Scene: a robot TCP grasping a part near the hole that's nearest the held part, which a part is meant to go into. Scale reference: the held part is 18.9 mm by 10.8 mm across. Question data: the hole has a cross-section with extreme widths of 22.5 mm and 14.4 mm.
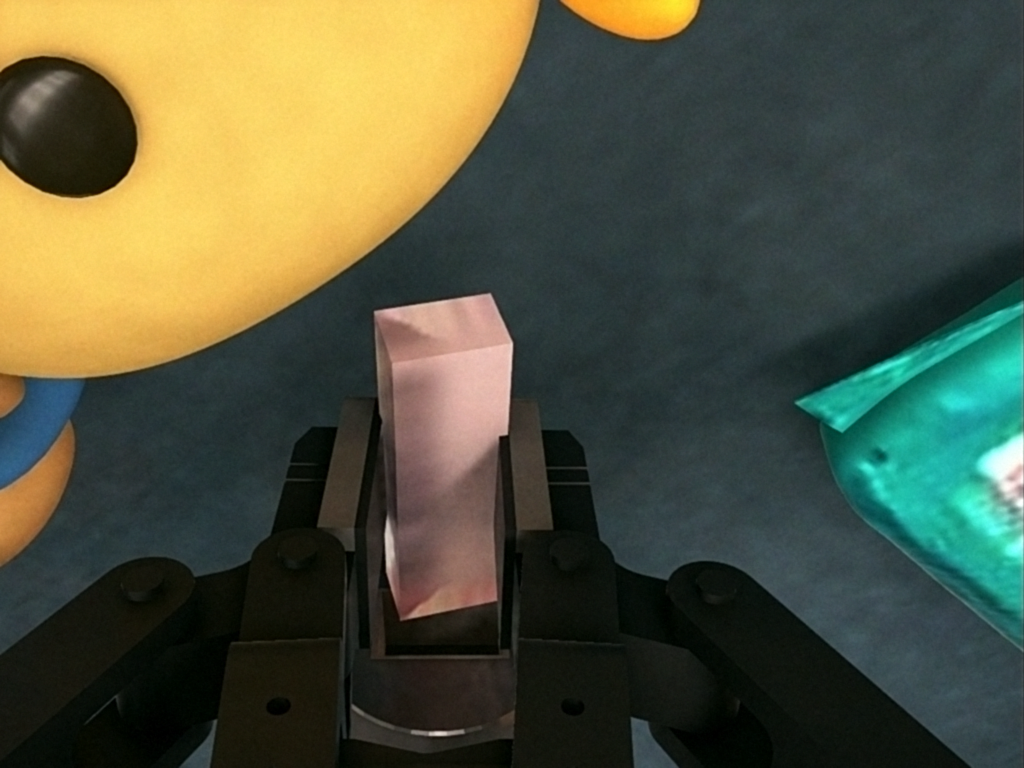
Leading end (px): (442, 587)
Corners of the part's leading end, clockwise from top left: (386, 575), (483, 553), (500, 600), (400, 624)
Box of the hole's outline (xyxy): [376, 591, 502, 655]
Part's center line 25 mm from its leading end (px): (444, 505)
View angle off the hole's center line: 38 degrees
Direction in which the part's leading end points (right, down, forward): [-0.05, 0.69, 0.72]
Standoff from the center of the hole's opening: 2.7 mm
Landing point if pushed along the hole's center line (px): (443, 596)
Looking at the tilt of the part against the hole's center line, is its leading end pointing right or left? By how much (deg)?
1 degree left
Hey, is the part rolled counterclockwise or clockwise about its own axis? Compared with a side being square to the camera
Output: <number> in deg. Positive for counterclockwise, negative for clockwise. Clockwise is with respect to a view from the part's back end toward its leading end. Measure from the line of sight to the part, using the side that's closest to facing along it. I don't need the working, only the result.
+16
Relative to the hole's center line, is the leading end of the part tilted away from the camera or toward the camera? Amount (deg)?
6 degrees away
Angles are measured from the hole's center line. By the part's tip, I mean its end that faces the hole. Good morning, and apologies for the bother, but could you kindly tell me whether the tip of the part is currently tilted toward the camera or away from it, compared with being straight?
Away
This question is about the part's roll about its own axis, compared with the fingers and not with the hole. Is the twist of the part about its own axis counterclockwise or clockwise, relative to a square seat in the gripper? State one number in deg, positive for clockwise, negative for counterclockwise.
-16
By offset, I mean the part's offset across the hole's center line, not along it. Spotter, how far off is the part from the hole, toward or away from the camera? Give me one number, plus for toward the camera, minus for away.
-5.9 mm
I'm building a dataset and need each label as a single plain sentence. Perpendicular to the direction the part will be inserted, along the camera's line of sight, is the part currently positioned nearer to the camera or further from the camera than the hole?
It is positioned further from the camera.
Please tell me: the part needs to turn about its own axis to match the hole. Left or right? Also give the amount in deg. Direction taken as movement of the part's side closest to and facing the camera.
16 degrees left
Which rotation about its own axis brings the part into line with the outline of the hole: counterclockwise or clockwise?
Clockwise
